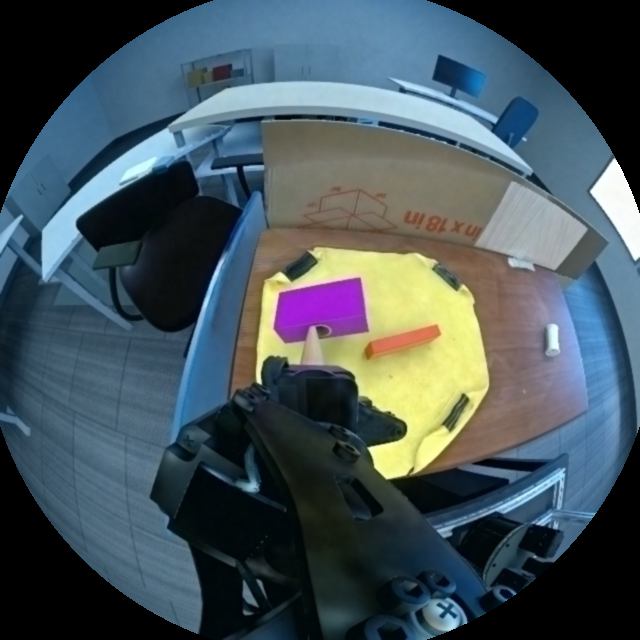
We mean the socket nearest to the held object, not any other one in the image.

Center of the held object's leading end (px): [312, 325]
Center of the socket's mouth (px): [320, 331]
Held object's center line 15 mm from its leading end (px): [312, 343]
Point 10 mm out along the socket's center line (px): [320, 341]
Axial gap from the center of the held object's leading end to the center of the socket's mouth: 0 mm
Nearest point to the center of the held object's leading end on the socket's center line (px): [320, 331]
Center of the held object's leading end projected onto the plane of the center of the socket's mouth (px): [312, 325]
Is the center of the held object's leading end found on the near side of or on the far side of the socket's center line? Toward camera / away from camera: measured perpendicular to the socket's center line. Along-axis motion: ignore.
Near side
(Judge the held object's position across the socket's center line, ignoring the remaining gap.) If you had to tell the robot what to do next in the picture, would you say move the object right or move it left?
I'd say move it right.
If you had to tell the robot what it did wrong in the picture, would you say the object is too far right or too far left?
I'd say it's too far left.
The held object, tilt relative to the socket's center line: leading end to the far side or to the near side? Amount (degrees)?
17.5° to the near side
